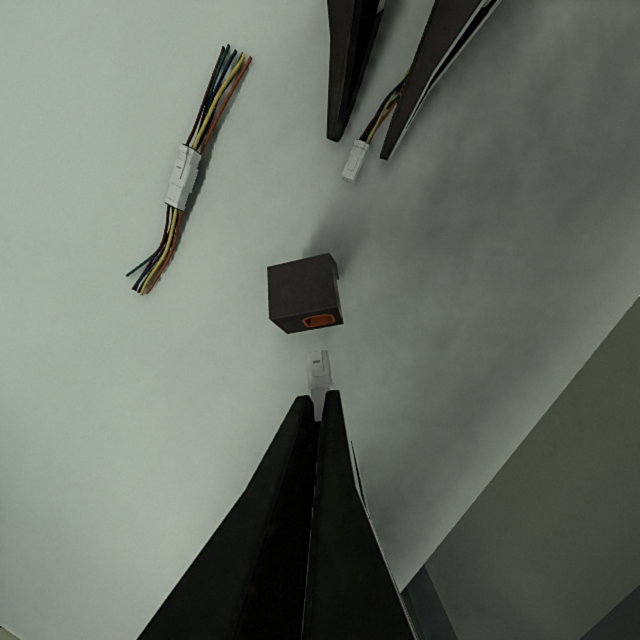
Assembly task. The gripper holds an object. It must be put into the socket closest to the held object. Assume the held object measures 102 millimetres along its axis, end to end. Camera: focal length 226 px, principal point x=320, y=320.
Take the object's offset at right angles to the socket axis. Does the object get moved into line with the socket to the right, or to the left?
right

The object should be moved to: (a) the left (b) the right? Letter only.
b
